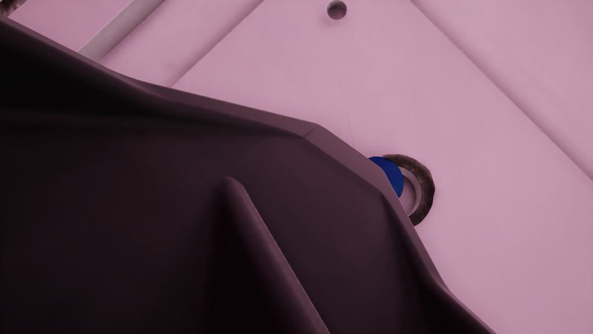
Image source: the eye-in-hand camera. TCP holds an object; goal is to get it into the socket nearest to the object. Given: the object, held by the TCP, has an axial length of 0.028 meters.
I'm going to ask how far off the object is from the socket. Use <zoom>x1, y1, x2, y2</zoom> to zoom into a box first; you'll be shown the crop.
<zoom>300, 110, 440, 250</zoom>
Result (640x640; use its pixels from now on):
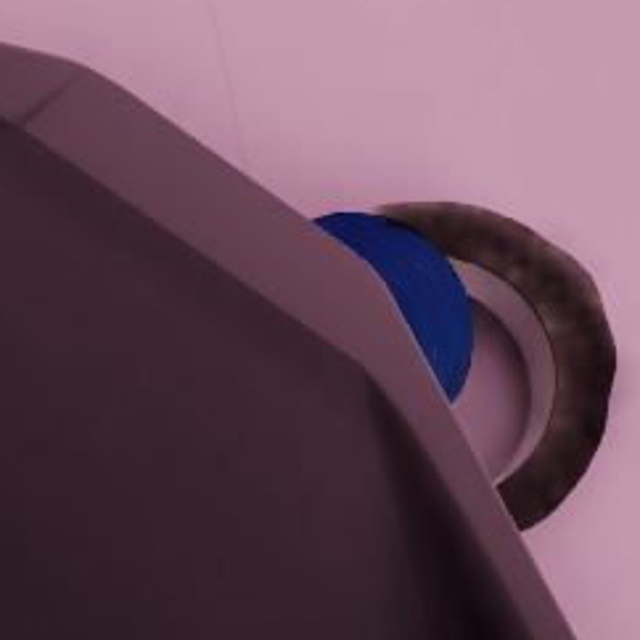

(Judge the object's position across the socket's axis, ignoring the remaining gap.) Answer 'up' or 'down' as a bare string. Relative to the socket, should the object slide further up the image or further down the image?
down

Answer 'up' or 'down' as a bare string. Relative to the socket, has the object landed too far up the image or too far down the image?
up

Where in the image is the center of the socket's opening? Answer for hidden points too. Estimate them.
[432, 377]

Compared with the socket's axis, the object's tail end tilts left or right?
Left

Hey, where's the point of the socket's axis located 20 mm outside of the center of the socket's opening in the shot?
[478, 329]

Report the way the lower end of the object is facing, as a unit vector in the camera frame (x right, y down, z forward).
[0.46, -0.12, 0.88]

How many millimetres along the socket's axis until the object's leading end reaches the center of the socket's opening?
Can't tell exactly when looking along the axis: probably 0 to 6 mm. A look from the side would settle it.

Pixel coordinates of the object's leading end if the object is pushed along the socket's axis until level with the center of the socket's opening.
[357, 337]

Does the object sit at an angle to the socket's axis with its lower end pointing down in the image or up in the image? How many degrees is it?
Unclear from this view: probably between 35° up and 7° up. A closer look or another angle would help.

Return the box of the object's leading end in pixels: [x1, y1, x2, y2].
[253, 211, 474, 443]

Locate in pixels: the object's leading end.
[361, 327]

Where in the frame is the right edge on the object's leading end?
[476, 334]

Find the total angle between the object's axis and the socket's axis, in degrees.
27°
